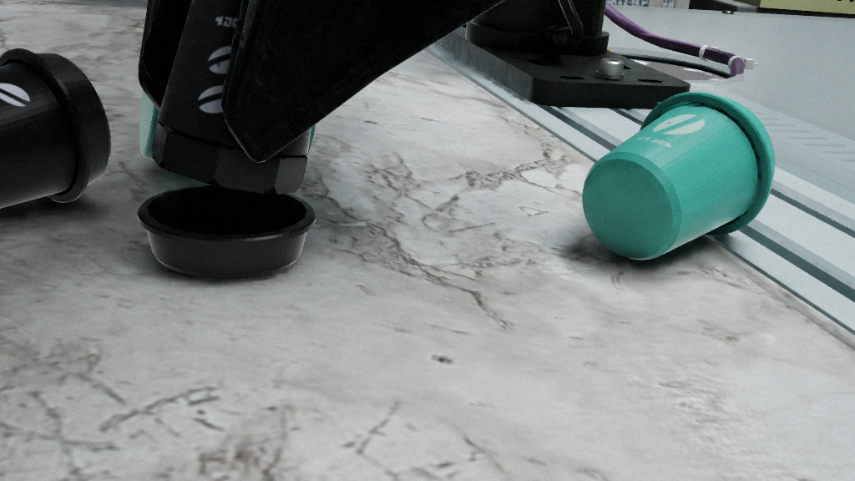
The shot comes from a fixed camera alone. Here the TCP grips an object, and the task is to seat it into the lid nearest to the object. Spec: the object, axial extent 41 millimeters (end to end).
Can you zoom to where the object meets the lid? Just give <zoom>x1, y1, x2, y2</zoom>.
<zoom>110, 30, 390, 310</zoom>
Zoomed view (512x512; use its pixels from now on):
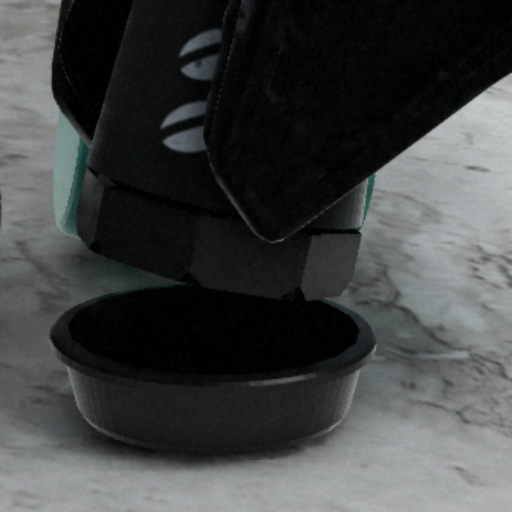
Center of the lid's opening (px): (216, 327)
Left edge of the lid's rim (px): (68, 325)
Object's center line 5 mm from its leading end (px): (220, 219)
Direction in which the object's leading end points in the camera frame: [-0.25, 0.95, 0.20]
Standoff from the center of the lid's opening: 0.76 cm
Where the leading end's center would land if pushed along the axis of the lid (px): (210, 327)
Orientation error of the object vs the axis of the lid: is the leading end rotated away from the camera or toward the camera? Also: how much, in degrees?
Toward, 6°
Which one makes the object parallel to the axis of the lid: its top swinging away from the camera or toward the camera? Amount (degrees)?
Toward, 6°
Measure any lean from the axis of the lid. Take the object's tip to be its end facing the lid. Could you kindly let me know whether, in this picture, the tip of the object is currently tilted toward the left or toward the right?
The tip is tilted toward the left.
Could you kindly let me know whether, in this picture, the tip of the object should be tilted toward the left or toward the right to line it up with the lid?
The tip should be tilted toward the right.
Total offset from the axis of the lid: 0.06 cm
